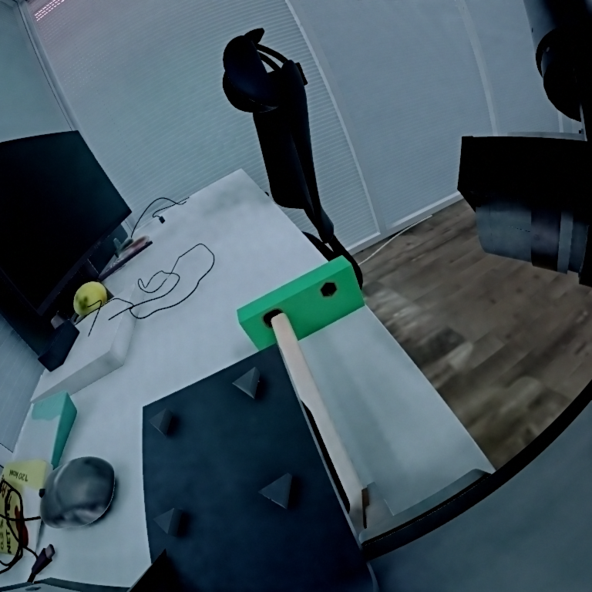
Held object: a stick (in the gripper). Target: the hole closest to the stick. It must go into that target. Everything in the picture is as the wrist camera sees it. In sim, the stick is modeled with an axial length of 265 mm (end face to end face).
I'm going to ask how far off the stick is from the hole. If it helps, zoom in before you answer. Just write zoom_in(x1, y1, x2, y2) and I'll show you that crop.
zoom_in(220, 280, 320, 380)
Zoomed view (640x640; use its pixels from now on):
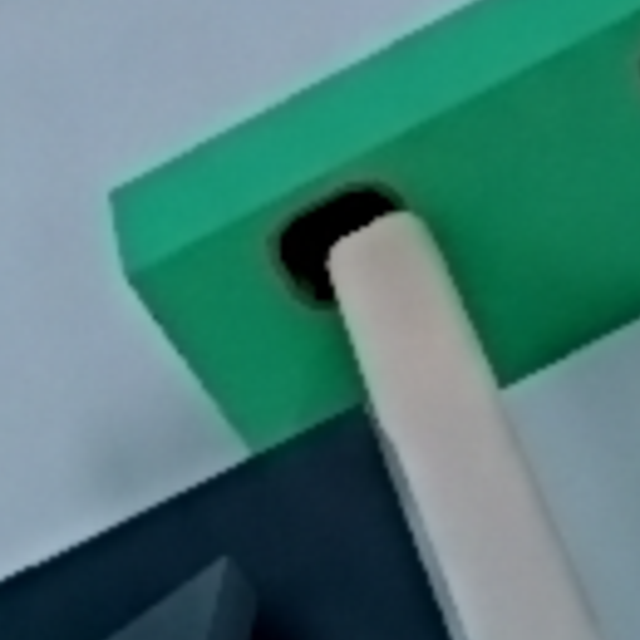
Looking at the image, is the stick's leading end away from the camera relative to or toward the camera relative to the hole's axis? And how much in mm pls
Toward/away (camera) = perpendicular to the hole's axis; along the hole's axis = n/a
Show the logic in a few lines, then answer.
Leading end at [383, 259], hole at [345, 246]
Gap along the axis ≈ 1.8 mm
Pushed straight in, it lands at [380, 251]
Its miss has a component of 17.6 px away from the camera
Scale that way ≈ 6.53 px/mm
Offset = 17.6 / 6.53 = 2.7 mm
Answer: 2.7 mm away
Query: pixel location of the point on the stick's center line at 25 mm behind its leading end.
[431, 385]
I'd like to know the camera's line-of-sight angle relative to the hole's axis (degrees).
36
